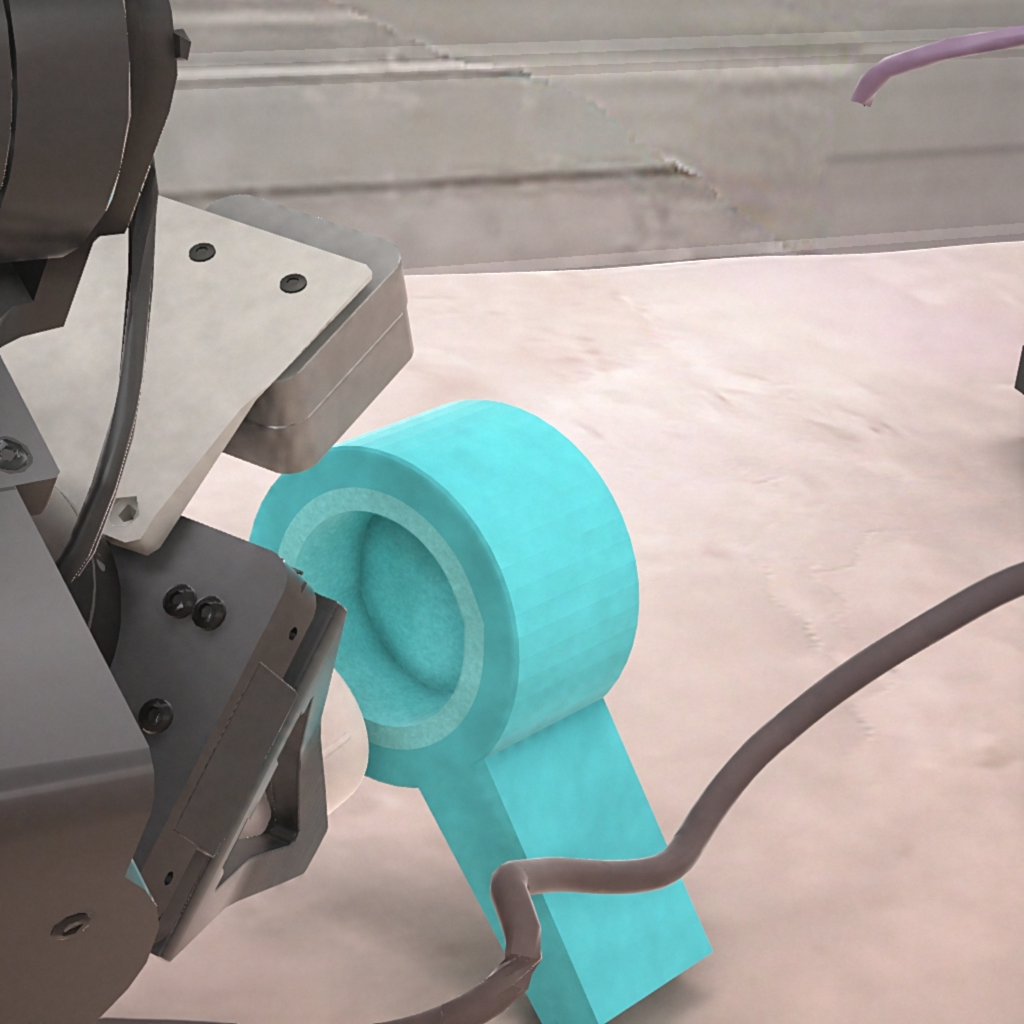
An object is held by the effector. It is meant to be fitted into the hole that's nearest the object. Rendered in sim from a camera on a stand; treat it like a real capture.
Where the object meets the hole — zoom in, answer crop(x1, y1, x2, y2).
crop(50, 280, 640, 870)
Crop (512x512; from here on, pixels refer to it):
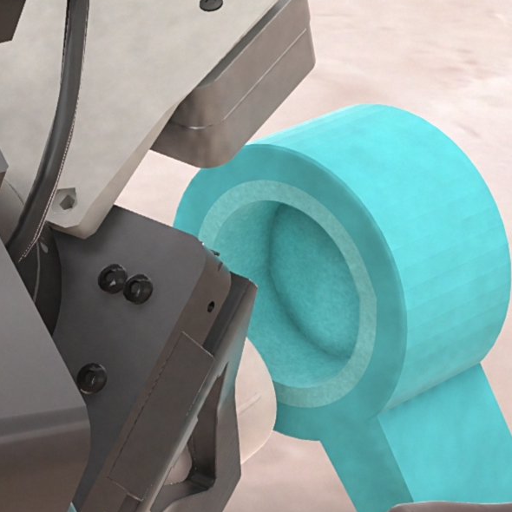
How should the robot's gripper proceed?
Swing the object's back end 10° toward the top of the picture, pivoting on its leading end. Move the object 11 mm toward the top of the picture and 25 mm toward the viewer. Then slide it straight in.
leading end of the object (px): [206, 378]
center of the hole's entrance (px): [282, 294]
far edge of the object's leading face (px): [152, 402]
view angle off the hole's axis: 45°
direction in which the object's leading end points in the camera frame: [0.53, -0.41, 0.74]
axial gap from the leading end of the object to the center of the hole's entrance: 9 mm
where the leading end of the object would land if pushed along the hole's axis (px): [232, 366]
